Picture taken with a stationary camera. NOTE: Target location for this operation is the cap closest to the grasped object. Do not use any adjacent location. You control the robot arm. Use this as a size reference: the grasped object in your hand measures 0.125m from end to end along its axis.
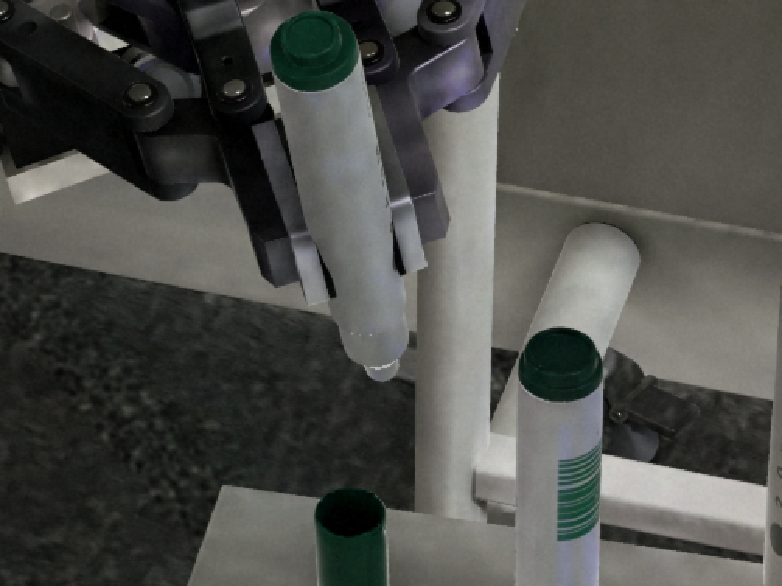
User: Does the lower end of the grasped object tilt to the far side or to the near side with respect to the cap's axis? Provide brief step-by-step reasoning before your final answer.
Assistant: If it were straight, the grasped object would be seen about 46° from end-on
It's seen about 32° from end-on
Its rear end leans 46 - 32 = 14° to the near side, so its lower end points to the far side
So: far side

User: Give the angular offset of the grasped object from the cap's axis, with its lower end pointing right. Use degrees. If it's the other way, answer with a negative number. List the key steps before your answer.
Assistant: Lower end at (384, 377)
50 mm back along its center line: (357, 250)
If it were straight, that would be at (384, 204)
The difference has a component of 27.3 px left
At about 4.85 px/mm, that's 27.3 / 4.85 = 5.6 mm
Its rear end leans asin(5.6 / 50) = 6° that way, so its lower end points right
So: +6

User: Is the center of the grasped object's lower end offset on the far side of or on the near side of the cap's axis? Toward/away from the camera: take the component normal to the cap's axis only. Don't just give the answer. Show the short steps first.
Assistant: Lower end at (384, 377), cap at (350, 512)
Gap along the axis ≈ 35.6 mm
Pushed straight in, it lands at (385, 492)
Its miss has a component of 19.5 px to the far side
Scale that way ≈ 3.26 px/mm
Offset = 19.5 / 3.26 = 6.0 mm
So: far side
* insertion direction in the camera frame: [0.01, 0.75, 0.66]
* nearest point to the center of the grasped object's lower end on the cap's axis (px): (348, 397)
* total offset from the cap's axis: 9.9 mm
